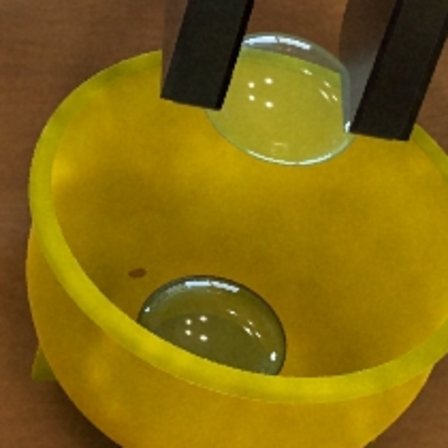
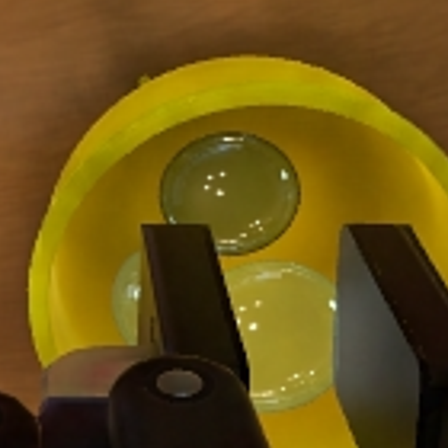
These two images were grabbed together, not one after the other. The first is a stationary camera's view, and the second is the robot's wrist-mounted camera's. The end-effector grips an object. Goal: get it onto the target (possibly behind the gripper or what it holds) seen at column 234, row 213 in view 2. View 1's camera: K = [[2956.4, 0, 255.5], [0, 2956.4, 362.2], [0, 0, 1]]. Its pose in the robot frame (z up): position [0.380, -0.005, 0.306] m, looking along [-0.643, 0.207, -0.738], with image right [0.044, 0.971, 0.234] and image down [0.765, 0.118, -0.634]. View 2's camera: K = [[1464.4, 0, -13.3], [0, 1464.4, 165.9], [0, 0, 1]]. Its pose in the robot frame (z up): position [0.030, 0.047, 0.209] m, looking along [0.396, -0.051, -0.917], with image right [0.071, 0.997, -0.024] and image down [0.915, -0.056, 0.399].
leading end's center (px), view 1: (276, 113)
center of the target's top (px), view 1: (221, 308)
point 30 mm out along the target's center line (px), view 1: (275, 154)
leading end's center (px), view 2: (263, 325)
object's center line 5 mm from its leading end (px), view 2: (270, 348)
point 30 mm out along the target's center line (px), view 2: (266, 316)
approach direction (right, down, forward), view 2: [0.02, -0.40, 0.92]
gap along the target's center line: 35.3 mm
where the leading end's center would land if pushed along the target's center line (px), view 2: (226, 202)
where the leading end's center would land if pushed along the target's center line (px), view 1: (213, 297)

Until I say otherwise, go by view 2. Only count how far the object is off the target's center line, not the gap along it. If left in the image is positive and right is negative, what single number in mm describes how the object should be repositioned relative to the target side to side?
-0.6 mm

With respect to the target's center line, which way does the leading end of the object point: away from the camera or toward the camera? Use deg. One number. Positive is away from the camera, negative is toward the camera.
-2.5

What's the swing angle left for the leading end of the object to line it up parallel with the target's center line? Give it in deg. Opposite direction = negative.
0.0

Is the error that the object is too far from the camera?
No

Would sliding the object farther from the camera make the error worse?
No

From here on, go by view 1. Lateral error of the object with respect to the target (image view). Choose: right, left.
Left

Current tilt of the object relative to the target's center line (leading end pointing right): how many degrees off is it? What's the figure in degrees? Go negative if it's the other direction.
-1.2
